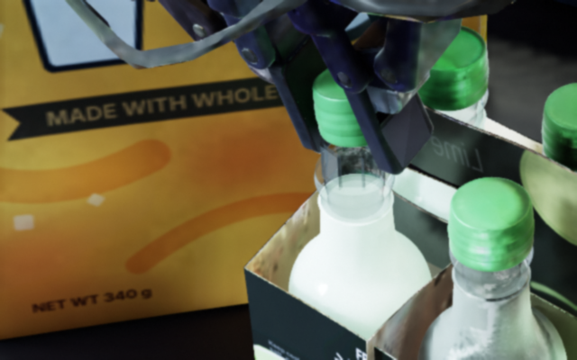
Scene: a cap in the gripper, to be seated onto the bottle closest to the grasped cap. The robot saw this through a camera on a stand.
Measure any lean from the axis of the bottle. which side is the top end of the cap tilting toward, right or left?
left

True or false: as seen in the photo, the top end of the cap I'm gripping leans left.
True

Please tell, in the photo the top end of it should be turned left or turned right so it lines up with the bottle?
right

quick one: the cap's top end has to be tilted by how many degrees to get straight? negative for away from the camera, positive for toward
+11°

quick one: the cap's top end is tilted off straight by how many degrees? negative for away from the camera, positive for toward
-11°

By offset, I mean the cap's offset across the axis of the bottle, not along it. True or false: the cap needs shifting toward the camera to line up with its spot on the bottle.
True

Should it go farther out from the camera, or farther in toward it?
Farther in toward the camera, 1 mm.

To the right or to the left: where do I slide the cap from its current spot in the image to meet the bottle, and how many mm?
To the left, 2 mm
